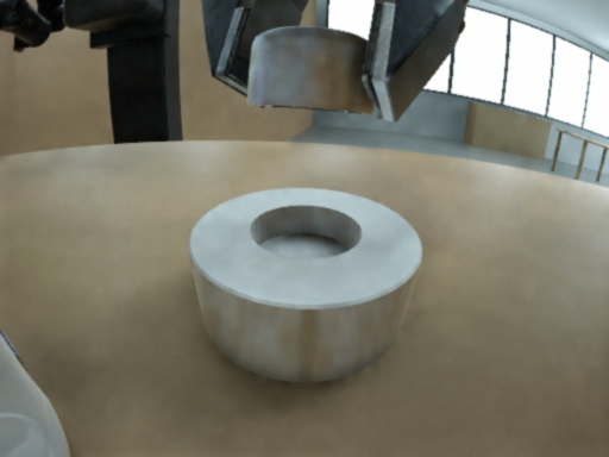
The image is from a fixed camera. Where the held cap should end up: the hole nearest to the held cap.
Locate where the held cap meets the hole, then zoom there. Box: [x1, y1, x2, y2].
[130, 0, 460, 330]
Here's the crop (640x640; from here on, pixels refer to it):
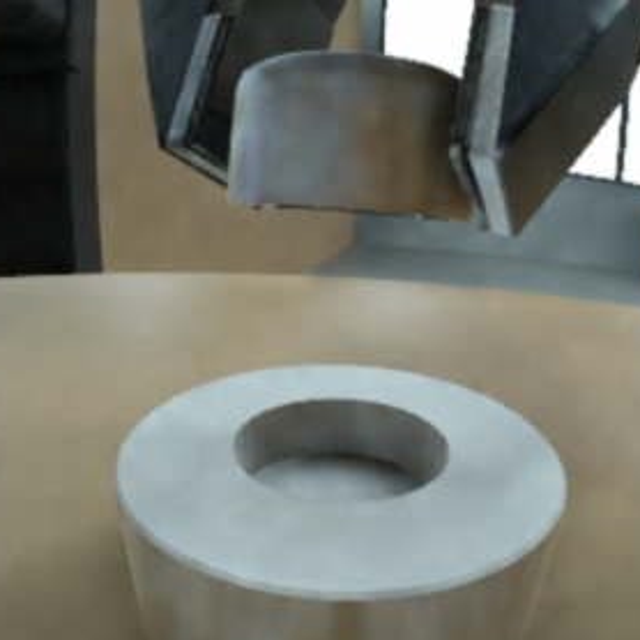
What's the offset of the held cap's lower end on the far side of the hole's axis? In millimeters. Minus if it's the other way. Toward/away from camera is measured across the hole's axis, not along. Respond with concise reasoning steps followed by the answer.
Lower end at (349, 210), hole at (341, 442)
Gap along the axis ≈ 34.9 mm
Pushed straight in, it lands at (340, 444)
Its miss has a component of 2.6 px towards the camera
Scale that way ≈ 3.04 px/mm
Offset = 2.6 / 3.04 = 0.9 mm
Answer: -0.9
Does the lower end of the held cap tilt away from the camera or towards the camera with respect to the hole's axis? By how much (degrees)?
towards, 6°
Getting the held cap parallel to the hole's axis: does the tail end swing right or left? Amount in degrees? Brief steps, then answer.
Lower end at (349, 210)
10 mm back along its center line: (355, 137)
If it were straight, that would be at (351, 136)
The difference has a component of 3.4 px right
At about 7.67 px/mm, that's 3.4 / 7.67 = 0.4 mm
Its tail end leans asin(0.4 / 10) = 2° that way, so its lower end points left
Answer: left, 2°
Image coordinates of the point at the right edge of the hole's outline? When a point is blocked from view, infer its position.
(449, 446)
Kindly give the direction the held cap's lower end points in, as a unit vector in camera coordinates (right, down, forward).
[-0.08, 0.93, 0.37]
